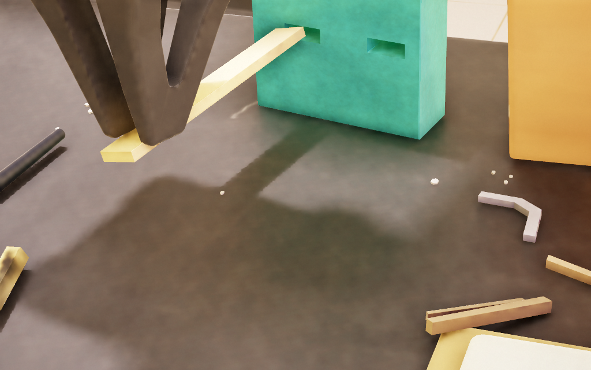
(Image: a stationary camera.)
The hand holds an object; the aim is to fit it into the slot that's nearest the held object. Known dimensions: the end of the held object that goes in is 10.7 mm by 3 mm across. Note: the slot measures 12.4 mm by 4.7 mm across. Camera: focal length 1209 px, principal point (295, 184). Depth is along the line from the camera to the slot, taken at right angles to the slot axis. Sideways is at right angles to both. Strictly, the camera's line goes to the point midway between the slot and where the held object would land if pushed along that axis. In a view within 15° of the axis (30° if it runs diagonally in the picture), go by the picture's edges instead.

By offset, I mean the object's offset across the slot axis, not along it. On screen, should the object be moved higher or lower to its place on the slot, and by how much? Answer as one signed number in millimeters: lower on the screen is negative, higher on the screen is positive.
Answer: -2.4 mm

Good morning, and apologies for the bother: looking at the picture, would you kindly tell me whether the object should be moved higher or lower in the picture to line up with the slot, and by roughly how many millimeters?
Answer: Lower, by 2.4 mm

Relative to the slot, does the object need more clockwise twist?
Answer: Yes.

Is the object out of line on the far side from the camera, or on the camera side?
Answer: On the far side from the camera, 1.4 mm.

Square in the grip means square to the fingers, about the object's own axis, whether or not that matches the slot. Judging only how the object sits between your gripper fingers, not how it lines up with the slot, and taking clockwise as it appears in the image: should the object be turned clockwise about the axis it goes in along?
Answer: Yes

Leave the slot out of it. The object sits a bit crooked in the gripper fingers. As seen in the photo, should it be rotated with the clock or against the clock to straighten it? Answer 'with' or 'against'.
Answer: with
